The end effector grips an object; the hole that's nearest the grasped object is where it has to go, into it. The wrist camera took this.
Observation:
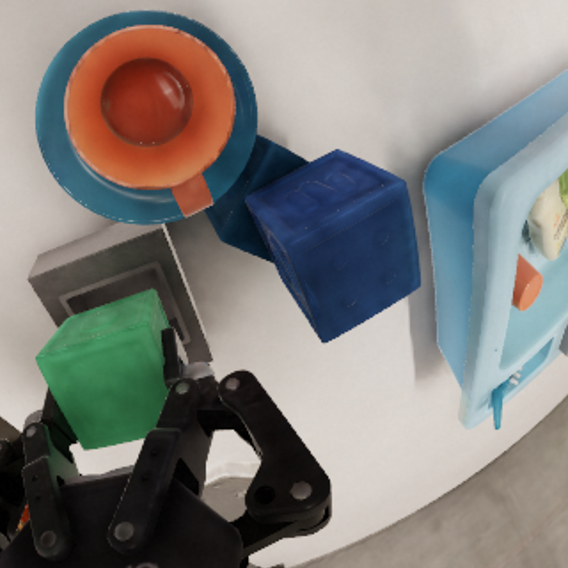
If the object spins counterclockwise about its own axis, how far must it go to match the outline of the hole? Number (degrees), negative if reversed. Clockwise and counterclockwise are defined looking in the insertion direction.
0
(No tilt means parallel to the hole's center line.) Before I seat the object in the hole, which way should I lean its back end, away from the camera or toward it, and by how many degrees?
Away from the camera, by 17 degrees.
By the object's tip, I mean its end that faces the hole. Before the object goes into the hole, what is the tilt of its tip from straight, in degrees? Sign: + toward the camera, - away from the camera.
-17°
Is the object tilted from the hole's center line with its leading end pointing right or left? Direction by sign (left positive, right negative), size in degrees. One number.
-8
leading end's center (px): (127,345)
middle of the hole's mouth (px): (127,320)
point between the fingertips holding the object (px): (118,355)
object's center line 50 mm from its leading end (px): (112,390)
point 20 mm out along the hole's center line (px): (127,342)
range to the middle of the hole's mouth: 22.5 cm
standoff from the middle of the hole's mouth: 22.1 mm
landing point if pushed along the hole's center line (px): (127,322)
